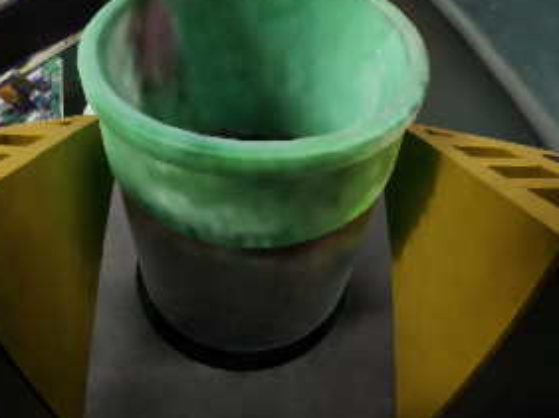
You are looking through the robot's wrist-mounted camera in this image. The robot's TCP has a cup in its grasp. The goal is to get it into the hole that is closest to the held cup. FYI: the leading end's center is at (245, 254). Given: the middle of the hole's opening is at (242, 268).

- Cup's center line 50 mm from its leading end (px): (251, 121)
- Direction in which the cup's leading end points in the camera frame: [0.01, 0.69, 0.72]
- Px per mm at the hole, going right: 3.7
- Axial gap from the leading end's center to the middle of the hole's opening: 1.2 mm
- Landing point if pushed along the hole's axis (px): (245, 256)
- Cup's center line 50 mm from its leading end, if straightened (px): (253, 122)
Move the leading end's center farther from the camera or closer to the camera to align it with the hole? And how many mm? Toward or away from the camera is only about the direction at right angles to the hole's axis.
Closer, 3.6 mm
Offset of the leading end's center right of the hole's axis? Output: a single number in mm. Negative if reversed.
0.5
